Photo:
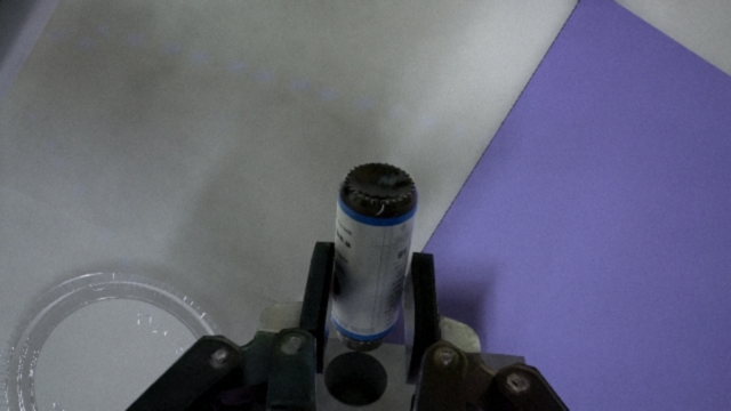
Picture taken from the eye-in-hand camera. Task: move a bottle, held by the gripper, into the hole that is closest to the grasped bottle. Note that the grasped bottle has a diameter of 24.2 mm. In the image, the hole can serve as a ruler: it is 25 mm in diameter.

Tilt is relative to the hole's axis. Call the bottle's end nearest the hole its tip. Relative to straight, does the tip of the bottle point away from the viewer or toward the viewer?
away
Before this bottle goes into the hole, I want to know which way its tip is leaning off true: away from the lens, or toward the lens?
Away from the lens
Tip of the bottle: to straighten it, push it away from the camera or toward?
Toward
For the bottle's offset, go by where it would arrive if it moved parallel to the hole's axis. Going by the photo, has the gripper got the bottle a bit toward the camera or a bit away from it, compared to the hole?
A bit away from the camera, 4 mm.
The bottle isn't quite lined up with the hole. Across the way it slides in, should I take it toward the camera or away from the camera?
toward
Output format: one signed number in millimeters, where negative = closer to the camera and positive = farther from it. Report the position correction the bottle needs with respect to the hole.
-4
